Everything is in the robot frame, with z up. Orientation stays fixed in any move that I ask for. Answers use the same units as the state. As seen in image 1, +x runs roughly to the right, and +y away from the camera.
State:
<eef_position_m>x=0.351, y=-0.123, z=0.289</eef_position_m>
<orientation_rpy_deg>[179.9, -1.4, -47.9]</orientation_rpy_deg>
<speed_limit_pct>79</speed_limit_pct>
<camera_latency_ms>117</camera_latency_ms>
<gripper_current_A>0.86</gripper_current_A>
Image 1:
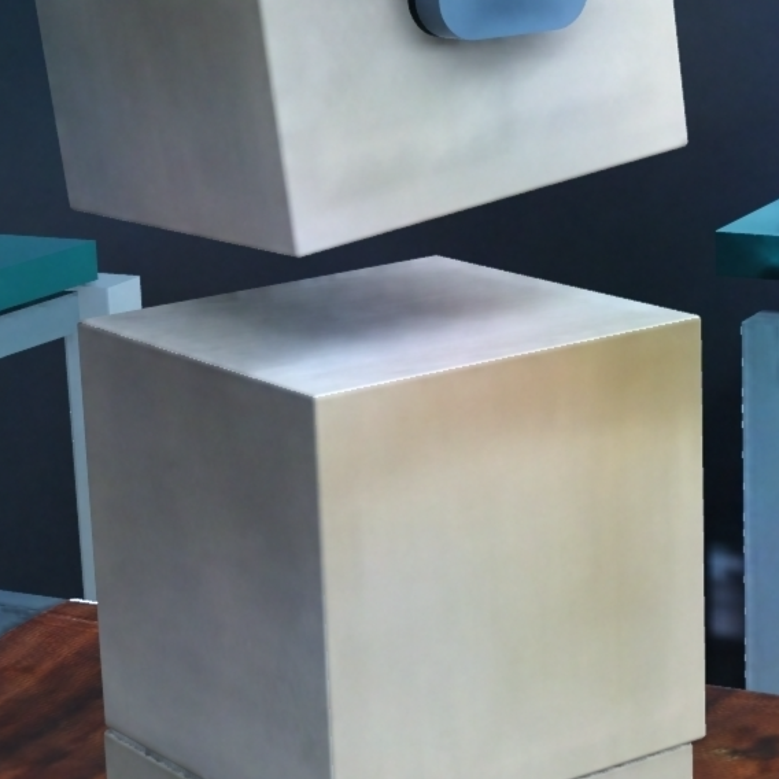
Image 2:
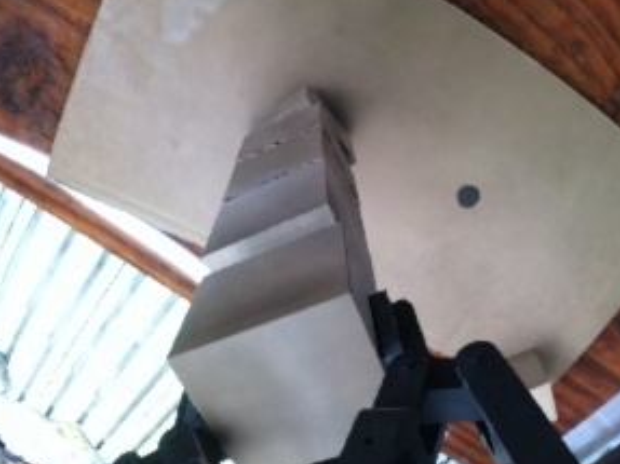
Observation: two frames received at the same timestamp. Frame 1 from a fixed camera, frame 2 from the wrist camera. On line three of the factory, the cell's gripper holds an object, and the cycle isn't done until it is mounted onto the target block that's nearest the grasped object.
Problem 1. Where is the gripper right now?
x=0.351, y=-0.123, z=0.289
